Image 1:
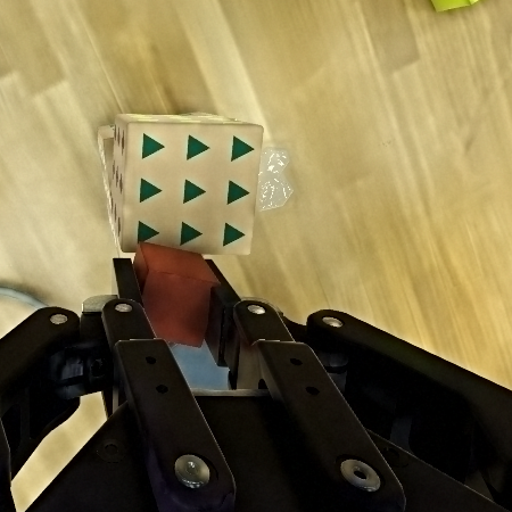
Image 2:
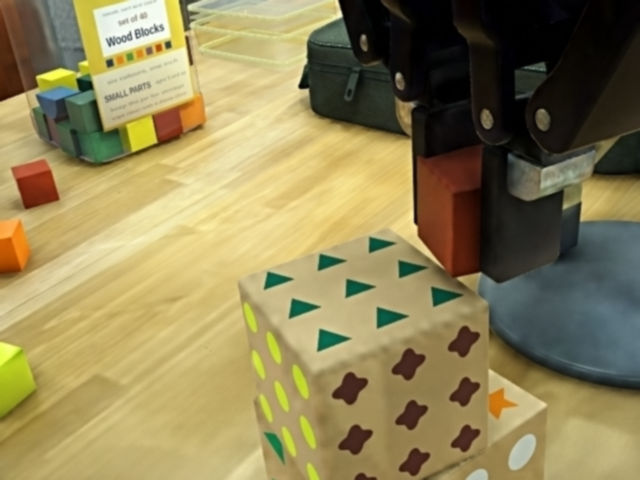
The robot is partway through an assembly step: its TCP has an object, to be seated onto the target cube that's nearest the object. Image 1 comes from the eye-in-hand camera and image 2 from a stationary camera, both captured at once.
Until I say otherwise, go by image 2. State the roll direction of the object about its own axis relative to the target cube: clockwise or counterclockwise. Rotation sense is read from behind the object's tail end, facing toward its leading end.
clockwise

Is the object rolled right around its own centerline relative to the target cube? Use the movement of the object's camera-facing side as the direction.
no

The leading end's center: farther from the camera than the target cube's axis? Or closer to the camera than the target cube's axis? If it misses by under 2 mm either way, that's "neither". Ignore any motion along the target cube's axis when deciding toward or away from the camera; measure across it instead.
farther

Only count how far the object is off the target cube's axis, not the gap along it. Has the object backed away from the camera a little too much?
Yes

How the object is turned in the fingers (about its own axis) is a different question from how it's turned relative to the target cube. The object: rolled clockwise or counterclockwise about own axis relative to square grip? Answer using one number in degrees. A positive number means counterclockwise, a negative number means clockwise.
-12

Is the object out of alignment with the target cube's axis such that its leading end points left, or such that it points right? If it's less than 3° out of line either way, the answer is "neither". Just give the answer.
neither

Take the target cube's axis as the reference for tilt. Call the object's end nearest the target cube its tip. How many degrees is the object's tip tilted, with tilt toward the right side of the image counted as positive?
-2°

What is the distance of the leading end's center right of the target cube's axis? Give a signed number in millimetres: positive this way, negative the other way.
+34

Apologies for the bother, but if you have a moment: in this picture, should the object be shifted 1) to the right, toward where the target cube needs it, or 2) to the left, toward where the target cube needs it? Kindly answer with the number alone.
2
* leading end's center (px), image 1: (161, 275)
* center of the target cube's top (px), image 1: (191, 191)
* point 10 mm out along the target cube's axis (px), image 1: (198, 197)
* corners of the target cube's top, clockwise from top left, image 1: (127, 122), (265, 126), (251, 256), (121, 253)
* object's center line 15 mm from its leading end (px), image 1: (169, 294)
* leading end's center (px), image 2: (474, 248)
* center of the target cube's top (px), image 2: (356, 287)
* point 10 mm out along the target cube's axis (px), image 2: (353, 257)
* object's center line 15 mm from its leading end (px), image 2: (476, 201)
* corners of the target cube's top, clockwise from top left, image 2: (235, 276), (388, 224), (490, 300), (313, 370)
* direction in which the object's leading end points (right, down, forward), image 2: [0.07, 0.87, 0.49]
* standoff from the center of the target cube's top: 7 mm
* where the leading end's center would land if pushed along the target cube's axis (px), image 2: (474, 269)
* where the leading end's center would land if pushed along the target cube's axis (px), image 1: (158, 268)
